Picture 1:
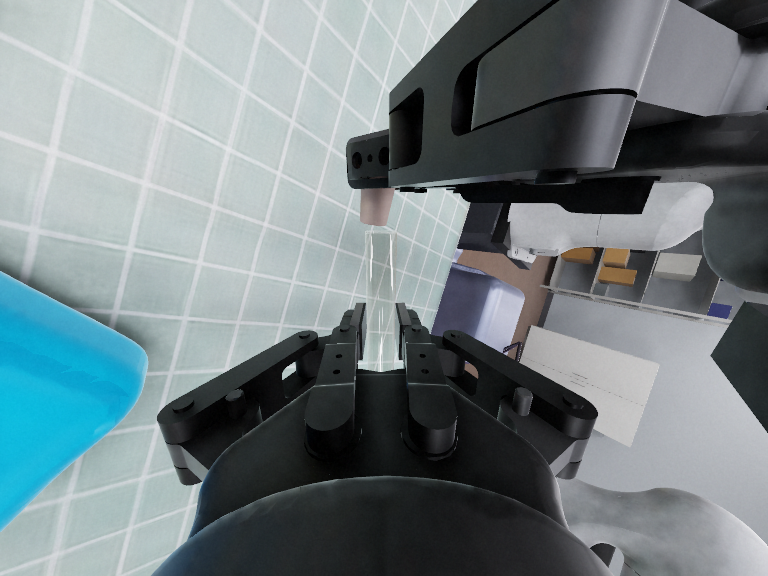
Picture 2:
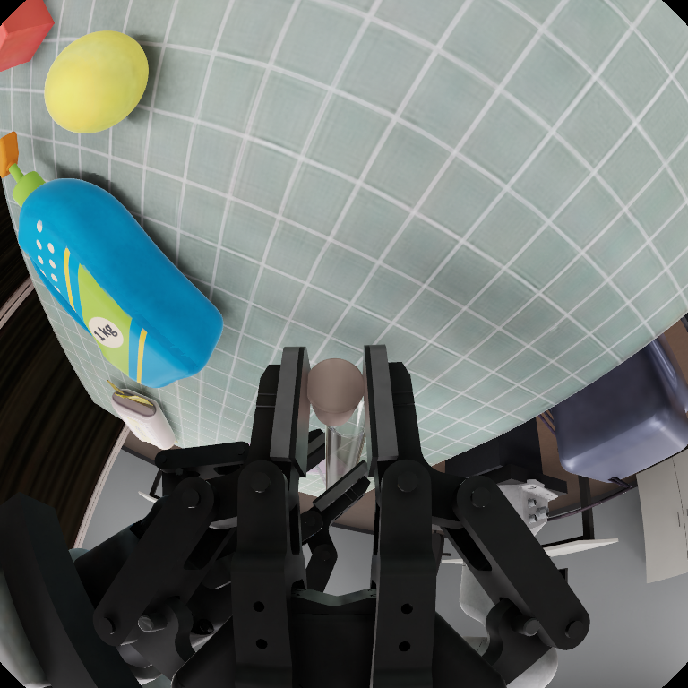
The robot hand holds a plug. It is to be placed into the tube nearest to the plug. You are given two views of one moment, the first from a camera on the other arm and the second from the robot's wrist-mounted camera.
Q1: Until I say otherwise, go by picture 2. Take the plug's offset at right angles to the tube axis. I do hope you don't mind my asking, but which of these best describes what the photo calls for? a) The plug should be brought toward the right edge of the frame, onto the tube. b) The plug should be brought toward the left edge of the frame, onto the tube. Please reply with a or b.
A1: a
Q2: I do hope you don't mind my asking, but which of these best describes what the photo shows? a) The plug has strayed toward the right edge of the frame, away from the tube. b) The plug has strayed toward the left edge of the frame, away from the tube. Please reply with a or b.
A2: b
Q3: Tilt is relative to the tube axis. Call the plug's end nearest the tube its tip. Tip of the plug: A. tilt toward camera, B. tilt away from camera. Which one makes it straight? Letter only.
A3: A
